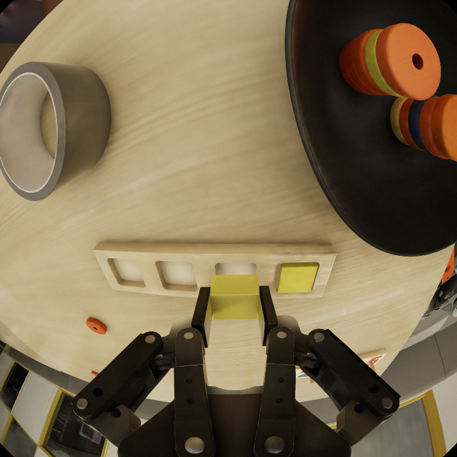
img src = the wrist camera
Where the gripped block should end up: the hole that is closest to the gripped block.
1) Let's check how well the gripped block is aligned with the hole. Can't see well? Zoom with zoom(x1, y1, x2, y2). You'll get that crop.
zoom(160, 220, 290, 350)
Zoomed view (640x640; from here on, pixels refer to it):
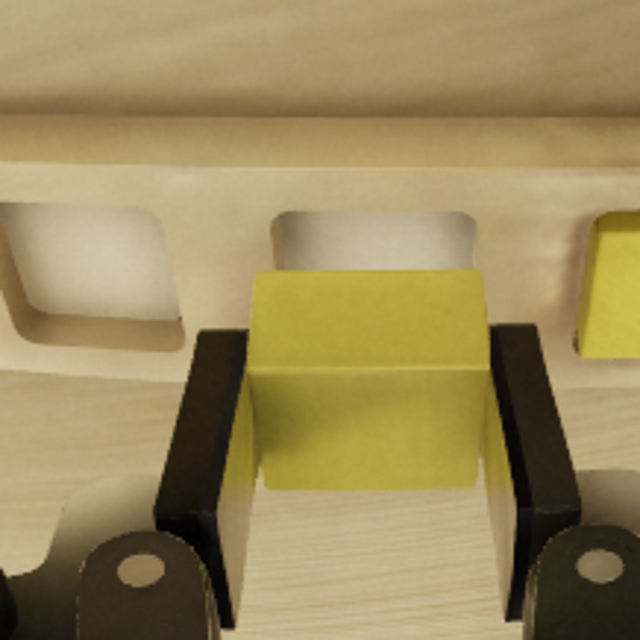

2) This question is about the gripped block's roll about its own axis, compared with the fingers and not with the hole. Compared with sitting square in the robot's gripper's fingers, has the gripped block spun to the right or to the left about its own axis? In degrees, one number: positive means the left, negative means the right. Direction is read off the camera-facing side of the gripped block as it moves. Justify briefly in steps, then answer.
Across its leading end, its midline runs from [262, 336] to [475, 334]
Square in the fingers, that would run from [262, 337] to [475, 333]
So it's rolled about 1° to the right
So: -1

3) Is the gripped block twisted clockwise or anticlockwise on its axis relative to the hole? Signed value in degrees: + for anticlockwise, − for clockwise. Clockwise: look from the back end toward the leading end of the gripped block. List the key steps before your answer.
Across its leading end, its midline runs from [262, 336] to [475, 334]
Matched to the hole, that would run from [262, 338] to [475, 332]
So it's rolled about 1° clockwise
So: -1

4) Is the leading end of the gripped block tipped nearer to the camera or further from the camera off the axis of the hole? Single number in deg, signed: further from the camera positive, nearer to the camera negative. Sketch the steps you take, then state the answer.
If it were straight, the gripped block would be seen about 48° from end-on
It's seen about 52° from end-on
Its back end leans 52 - 48 = 4° further from the camera, so its leading end points nearer to the camera
So: -4

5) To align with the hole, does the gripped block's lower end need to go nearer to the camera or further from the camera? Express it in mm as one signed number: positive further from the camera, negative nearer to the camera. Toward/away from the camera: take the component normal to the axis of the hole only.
14.5

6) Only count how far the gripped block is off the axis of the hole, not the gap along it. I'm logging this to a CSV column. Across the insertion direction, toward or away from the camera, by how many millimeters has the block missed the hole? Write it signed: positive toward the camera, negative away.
14.5
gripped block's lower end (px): [369, 336]
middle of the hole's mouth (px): [376, 291]
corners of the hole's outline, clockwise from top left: [267, 210], [479, 211], [472, 361], [286, 358]
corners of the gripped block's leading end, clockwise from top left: [254, 266], [482, 264], [469, 394], [270, 396]
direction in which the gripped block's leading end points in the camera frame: [0.01, -0.59, 0.81]
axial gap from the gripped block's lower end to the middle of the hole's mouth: 23.2 mm
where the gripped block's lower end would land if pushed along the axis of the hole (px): [376, 228]
